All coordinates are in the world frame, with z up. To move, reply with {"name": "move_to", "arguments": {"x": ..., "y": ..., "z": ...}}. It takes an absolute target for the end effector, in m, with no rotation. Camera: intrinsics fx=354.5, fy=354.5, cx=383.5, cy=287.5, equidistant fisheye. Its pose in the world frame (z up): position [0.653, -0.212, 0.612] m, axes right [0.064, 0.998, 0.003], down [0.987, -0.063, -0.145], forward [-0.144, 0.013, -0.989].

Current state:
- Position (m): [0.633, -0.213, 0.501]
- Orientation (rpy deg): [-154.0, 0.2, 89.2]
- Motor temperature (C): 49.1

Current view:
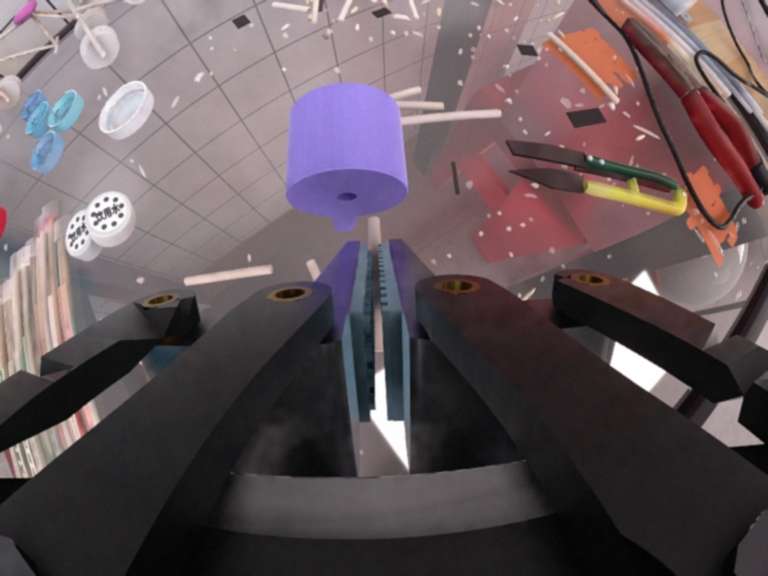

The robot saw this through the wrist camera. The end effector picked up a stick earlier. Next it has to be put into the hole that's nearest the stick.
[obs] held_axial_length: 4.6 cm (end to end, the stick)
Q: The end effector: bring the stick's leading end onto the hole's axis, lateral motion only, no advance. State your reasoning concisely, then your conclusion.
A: Now at [0.633, -0.213, 0.501]
Move by [0.000, -0.009, 0.003]
x: 0.633 + 0.000 = 0.633
y: -0.213 - 0.009 = -0.222
z: 0.501 + 0.003 = 0.504
Answer: {"name": "move_to", "arguments": {"x": 0.633, "y": -0.222, "z": 0.504}}
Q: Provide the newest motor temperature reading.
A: 49.1 C
